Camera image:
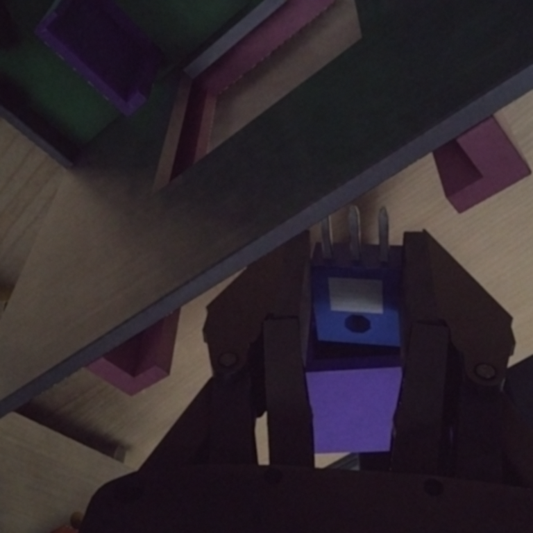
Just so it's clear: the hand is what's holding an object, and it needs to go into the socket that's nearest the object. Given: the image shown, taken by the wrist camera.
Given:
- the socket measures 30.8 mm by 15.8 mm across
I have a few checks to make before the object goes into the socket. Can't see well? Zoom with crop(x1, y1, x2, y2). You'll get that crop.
crop(220, 110, 500, 390)
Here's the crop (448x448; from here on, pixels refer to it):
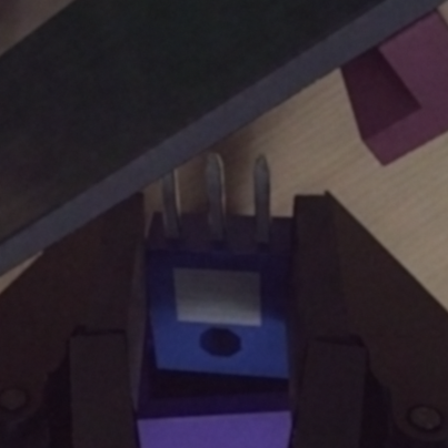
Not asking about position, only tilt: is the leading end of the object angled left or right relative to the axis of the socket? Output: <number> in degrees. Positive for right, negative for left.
0.6
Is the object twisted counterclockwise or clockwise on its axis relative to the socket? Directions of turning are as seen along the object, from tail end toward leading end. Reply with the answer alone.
clockwise
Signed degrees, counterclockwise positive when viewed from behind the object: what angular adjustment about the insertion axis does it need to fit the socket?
+11.2
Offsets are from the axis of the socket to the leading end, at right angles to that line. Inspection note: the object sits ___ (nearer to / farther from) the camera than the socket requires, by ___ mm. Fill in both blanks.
Farther from, 2 mm
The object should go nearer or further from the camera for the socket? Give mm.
Nearer, 2 mm.
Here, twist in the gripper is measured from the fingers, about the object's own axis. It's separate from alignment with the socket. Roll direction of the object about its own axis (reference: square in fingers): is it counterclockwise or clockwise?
clockwise
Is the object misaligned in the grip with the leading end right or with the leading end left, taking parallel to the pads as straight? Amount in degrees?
3.7° right
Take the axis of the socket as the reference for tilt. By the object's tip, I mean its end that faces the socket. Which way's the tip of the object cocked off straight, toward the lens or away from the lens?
Toward
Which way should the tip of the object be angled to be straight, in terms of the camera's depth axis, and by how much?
Away from the camera, 1.8°
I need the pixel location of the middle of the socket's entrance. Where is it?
(224, 364)
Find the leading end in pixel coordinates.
(225, 353)
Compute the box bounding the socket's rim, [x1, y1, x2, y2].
[146, 329, 308, 399]
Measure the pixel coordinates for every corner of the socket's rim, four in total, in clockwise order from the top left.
(146, 340), (297, 329), (308, 390), (148, 399)
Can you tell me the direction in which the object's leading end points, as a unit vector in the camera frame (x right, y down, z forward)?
[0.13, 0.75, 0.65]
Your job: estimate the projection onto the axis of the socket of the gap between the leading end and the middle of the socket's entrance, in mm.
1
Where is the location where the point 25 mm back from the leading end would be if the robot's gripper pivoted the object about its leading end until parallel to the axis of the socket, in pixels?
(221, 263)
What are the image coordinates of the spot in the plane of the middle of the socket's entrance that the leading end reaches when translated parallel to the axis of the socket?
(225, 356)
